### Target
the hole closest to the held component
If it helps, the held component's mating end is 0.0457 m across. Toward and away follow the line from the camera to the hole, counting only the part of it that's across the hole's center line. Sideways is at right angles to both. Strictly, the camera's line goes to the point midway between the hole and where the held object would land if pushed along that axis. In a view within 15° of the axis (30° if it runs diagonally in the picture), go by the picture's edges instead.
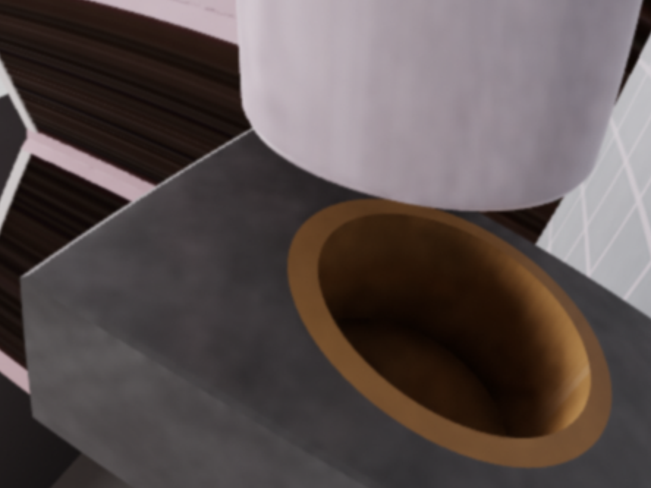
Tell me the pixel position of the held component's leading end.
[421, 113]
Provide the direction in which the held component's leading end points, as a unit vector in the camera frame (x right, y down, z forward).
[0.06, 0.65, 0.76]
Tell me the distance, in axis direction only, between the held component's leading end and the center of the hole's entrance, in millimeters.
24.1
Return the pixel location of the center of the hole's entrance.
[464, 308]
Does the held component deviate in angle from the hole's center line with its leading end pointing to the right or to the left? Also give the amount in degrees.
12° right
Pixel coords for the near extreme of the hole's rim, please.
[426, 408]
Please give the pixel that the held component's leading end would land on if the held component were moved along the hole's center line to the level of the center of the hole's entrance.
[361, 255]
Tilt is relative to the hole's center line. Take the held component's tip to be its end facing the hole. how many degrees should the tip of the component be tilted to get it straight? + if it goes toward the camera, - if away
+10°
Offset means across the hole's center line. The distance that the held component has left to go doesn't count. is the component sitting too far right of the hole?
no
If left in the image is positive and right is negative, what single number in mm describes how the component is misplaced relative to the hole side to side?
+17.4 mm
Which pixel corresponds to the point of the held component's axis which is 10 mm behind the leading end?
[430, 41]
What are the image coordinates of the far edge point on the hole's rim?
[487, 242]
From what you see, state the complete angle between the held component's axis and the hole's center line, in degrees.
15
